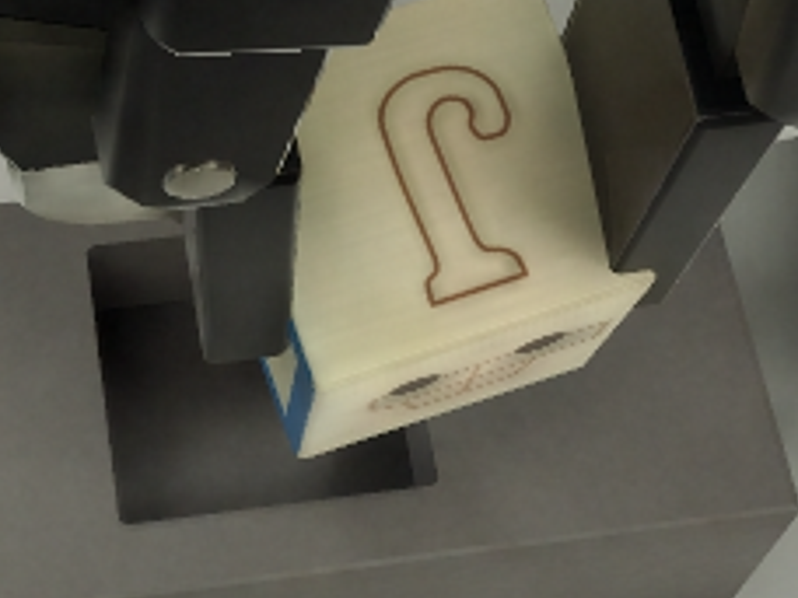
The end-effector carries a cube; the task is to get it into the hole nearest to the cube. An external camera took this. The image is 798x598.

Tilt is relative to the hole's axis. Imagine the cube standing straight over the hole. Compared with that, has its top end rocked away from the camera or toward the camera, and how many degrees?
Toward the camera, 11.8 degrees.

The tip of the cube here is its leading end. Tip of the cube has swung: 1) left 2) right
1

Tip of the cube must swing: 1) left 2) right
2

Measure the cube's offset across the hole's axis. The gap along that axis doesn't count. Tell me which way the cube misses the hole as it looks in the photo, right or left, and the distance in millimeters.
Right, 12.2 millimeters

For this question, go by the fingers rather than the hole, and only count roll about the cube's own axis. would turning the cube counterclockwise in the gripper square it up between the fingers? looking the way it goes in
no

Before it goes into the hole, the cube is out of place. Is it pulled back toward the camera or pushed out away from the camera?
Pushed out

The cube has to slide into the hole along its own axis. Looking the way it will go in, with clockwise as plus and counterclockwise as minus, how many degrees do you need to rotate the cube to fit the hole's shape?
+11.0°
